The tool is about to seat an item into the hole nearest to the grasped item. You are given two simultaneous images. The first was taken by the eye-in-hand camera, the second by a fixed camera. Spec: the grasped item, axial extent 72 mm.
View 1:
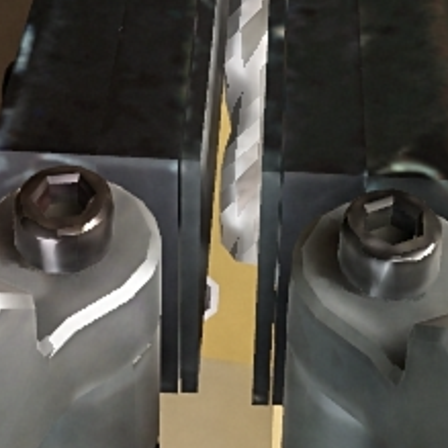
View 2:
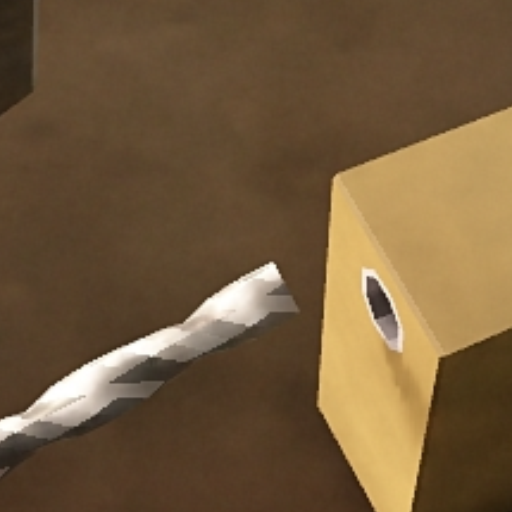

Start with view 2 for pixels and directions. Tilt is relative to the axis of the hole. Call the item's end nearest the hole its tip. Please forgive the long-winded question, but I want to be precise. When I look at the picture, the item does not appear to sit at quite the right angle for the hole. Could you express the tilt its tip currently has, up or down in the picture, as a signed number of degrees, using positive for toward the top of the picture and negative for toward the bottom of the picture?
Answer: +7°

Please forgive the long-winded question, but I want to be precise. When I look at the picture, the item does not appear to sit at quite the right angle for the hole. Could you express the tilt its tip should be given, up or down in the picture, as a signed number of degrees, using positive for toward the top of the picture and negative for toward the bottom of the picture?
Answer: -7°

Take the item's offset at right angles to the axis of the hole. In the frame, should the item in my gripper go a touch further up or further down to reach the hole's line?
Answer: down

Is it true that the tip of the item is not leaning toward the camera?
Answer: No

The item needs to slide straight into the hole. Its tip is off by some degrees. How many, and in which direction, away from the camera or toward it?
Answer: 11 degrees, toward the camera.

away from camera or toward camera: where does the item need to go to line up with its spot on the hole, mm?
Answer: toward camera, 4 mm
